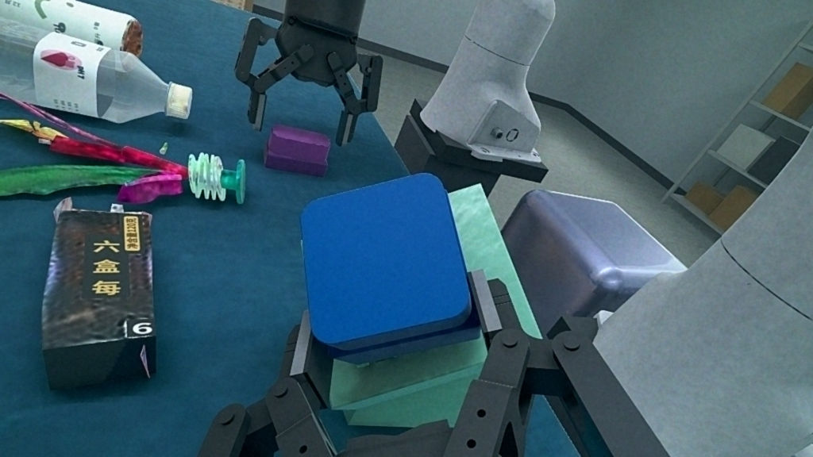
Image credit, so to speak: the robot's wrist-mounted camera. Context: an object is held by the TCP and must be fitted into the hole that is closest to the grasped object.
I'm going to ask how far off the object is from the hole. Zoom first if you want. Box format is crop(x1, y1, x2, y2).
crop(270, 147, 580, 457)
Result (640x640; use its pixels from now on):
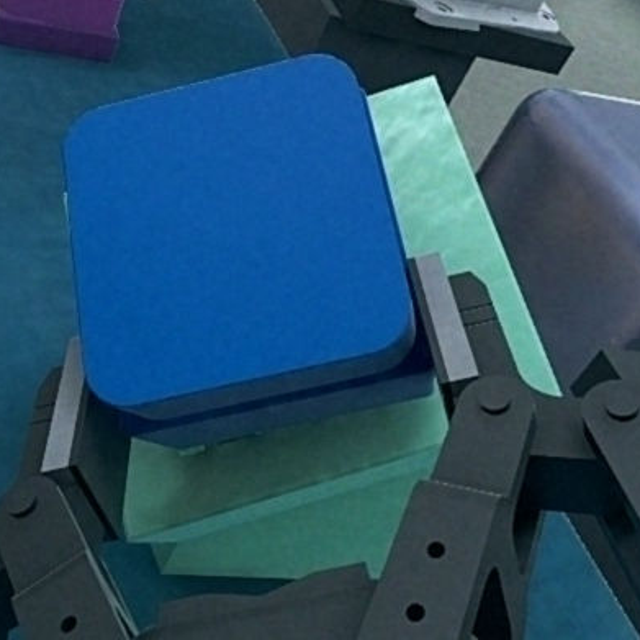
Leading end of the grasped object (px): [278, 293]
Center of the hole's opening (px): [273, 291]
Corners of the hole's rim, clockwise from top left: [127, 215], [357, 141], [439, 378], [179, 457]
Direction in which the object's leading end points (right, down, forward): [0.17, 0.36, 0.92]
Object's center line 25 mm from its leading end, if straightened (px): [261, 265]
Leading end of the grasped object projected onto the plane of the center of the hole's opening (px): [282, 299]

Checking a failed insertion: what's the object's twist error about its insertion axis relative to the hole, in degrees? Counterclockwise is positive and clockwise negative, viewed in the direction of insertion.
-4.9°

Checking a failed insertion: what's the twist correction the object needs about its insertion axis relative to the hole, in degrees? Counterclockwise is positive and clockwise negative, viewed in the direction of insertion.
4.9°

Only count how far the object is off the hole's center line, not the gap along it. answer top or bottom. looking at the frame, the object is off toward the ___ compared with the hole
bottom

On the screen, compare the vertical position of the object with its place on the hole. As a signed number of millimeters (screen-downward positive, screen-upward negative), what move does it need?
-2.3 mm

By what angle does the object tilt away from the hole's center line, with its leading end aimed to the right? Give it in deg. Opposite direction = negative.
0.9

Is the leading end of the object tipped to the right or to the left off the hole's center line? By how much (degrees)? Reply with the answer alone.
Right, 0.9 deg

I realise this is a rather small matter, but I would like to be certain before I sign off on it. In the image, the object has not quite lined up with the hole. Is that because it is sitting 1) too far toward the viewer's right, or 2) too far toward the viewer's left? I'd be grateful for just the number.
1

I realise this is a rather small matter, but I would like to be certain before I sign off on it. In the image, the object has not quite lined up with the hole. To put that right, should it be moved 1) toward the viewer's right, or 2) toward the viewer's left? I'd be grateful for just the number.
2
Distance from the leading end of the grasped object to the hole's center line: 3.3 mm
